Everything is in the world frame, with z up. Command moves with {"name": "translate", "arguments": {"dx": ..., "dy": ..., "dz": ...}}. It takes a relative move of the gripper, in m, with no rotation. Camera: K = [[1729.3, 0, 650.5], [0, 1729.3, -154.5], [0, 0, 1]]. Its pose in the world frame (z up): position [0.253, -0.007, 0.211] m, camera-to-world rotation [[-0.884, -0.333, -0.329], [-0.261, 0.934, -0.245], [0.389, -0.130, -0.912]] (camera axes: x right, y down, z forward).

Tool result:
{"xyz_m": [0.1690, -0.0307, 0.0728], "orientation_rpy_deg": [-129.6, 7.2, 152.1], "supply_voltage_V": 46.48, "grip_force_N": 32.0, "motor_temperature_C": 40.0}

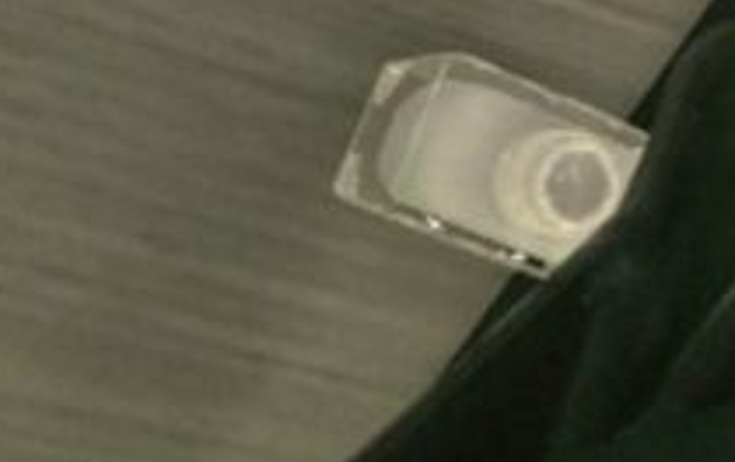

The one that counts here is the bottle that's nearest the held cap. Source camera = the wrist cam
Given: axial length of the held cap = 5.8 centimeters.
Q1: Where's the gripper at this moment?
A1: [0.1690, -0.0307, 0.0728]
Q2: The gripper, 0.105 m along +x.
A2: {"name": "translate", "arguments": {"dx": 0.1050, "dy": 0.0000, "dz": 0.0000}}
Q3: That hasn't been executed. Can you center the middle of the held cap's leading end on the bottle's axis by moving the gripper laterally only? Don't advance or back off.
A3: {"name": "translate", "arguments": {"dx": 0.0035, "dy": 0.0037, "dz": 0.0000}}
